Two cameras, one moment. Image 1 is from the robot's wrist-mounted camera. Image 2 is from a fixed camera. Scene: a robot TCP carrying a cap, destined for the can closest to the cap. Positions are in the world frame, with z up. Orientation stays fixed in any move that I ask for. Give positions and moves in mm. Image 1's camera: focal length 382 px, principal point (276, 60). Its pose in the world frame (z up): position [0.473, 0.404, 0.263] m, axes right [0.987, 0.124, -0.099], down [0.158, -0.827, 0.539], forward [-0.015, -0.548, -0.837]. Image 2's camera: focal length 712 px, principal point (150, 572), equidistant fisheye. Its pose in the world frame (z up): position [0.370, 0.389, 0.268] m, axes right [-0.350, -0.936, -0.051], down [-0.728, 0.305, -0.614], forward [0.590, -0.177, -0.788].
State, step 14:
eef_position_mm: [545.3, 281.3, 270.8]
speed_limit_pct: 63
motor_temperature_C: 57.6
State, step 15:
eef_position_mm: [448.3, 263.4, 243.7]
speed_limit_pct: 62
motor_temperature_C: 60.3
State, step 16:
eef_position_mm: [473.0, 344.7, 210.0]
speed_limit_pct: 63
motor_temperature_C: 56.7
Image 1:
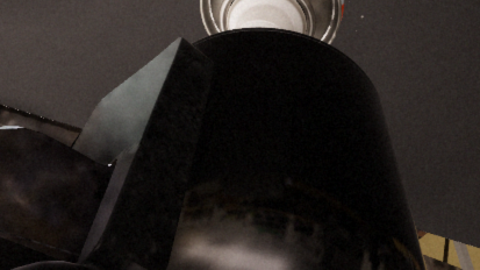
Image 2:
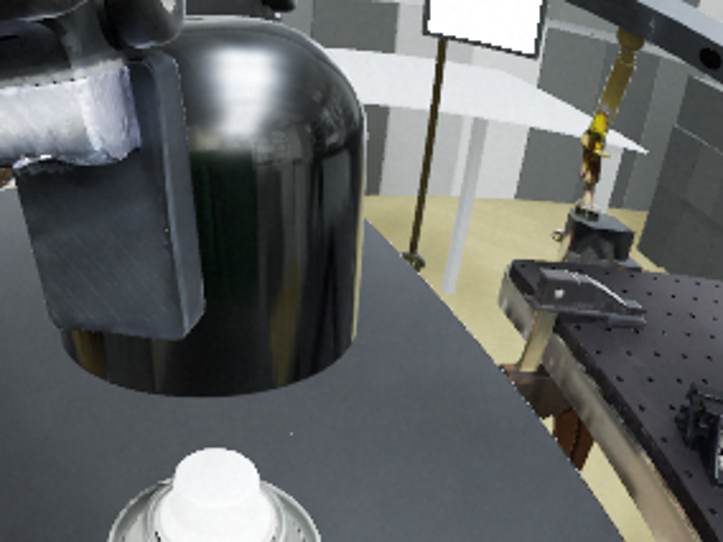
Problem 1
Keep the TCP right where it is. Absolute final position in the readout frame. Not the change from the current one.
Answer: [473.0, 344.7, 210.0]
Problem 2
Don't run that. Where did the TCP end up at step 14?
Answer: [545.3, 281.3, 270.8]
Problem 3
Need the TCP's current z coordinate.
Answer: 210.0
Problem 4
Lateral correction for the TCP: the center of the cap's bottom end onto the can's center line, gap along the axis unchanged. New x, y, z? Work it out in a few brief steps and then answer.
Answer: Now at [473.0, 344.7, 210.0]
Move by [-5.5, 0.3, 0.0]
x: 473.0 - 5.5 = 467.5
y: 344.7 + 0.3 = 345.0
z: 210.0 + 0.0 = 210.0
Final answer: [467.5, 345.0, 210.0]
